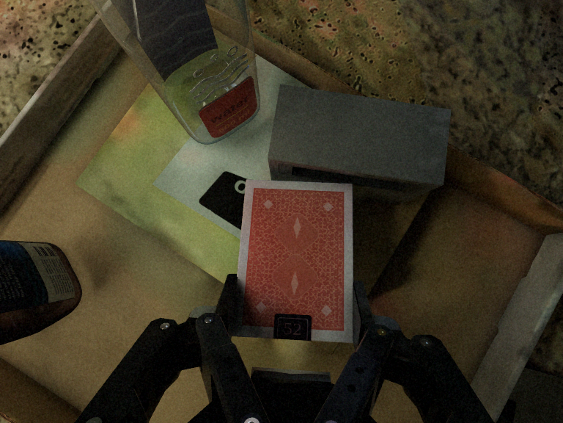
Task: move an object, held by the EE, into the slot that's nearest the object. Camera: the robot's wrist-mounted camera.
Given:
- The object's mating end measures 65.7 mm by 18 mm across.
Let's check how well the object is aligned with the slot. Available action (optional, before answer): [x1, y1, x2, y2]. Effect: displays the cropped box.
[170, 100, 490, 420]
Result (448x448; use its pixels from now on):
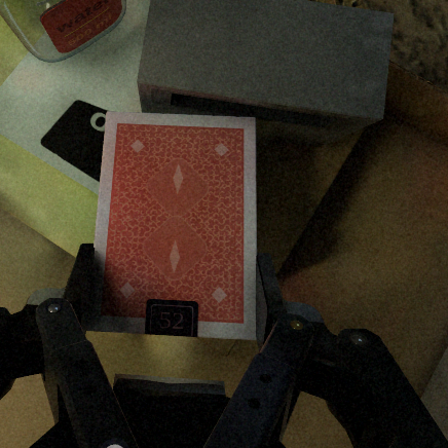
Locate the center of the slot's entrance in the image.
[250, 111]
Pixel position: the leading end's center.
[180, 121]
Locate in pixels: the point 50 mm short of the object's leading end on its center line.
[175, 230]
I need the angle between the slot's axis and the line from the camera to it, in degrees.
76°
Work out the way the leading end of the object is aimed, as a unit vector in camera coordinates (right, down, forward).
[0.05, -0.95, 0.31]
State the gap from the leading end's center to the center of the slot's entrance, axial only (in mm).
5.9 mm
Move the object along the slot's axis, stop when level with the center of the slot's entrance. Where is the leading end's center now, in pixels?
[182, 108]
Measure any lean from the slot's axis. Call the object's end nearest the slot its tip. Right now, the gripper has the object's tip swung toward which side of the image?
Left
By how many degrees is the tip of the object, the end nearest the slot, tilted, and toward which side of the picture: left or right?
7° to the left
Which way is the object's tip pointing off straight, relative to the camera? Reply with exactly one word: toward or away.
away
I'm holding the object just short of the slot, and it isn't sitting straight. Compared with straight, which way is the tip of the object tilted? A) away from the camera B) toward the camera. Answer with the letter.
A
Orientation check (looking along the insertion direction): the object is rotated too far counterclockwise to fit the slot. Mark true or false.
True
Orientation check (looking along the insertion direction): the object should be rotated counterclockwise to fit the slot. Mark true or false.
False
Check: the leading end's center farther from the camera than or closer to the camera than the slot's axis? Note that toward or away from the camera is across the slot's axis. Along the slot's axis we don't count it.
Farther
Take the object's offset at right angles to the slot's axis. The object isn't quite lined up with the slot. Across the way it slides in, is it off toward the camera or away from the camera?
away
